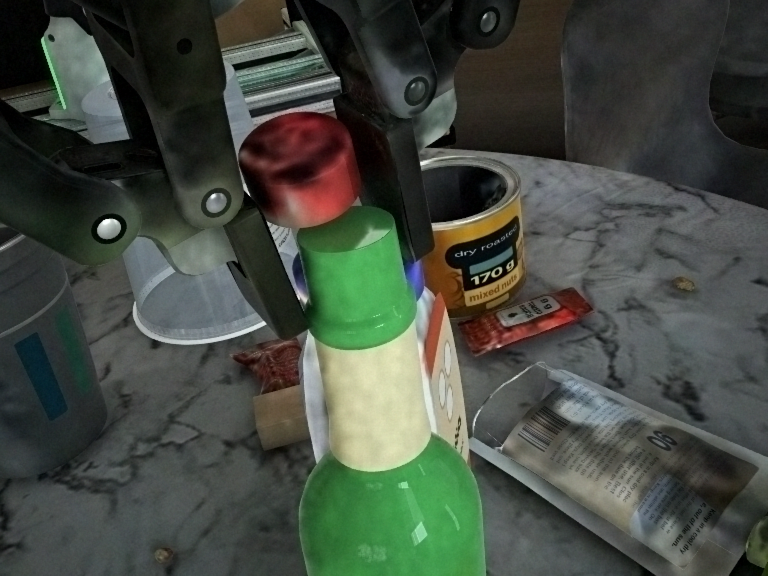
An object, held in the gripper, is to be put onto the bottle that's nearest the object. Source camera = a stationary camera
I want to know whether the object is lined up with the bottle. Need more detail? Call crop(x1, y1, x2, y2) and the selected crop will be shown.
crop(180, 90, 410, 320)
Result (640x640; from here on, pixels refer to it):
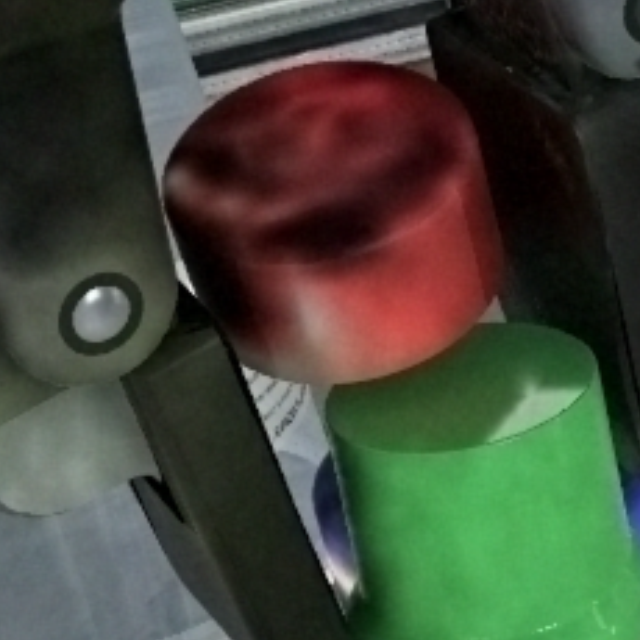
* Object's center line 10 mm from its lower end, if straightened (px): [325, 161]
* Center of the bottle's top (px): [459, 382]
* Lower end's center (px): [353, 278]
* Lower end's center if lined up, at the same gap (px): [447, 324]
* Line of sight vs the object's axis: 50 deg
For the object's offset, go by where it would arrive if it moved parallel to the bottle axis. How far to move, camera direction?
12.2 mm toward the camera.
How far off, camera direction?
12.2 mm too far from the camera.
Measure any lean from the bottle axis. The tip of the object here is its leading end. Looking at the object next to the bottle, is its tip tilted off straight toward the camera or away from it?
Its tip is tilted off away from the camera.
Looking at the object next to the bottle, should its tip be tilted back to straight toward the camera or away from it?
Its tip should be tilted back toward the camera.
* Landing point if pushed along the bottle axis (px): [366, 334]
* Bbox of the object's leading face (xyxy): [203, 180, 504, 385]
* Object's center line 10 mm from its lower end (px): [326, 180]
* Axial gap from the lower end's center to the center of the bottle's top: 5.0 mm
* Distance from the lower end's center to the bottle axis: 13.7 mm
